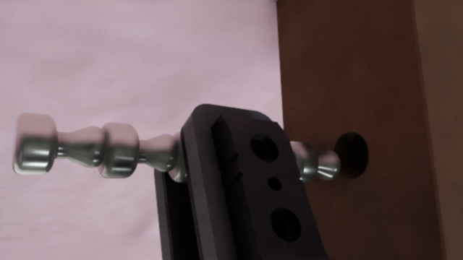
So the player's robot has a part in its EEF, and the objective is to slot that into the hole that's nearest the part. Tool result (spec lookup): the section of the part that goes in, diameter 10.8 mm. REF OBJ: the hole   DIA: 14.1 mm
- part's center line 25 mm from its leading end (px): (260, 162)
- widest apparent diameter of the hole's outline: 48 px
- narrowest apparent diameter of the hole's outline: 35 px

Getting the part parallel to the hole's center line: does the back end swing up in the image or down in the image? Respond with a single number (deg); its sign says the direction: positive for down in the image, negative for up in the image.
0

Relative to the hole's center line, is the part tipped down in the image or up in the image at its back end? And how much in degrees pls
0 degrees

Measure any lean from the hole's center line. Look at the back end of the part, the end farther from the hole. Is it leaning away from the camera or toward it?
Toward it
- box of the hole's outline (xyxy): [333, 131, 368, 179]
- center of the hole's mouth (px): (349, 155)

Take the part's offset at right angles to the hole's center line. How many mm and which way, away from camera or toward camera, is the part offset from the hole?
1.9 mm away from the camera.

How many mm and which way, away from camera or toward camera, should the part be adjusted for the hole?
1.9 mm toward the camera.
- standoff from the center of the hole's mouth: 4.9 mm
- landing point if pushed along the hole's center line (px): (345, 165)
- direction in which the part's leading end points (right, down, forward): [0.86, 0.08, 0.50]
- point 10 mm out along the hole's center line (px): (323, 154)
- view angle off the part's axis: 46 degrees

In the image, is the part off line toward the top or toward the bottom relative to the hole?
Toward the bottom
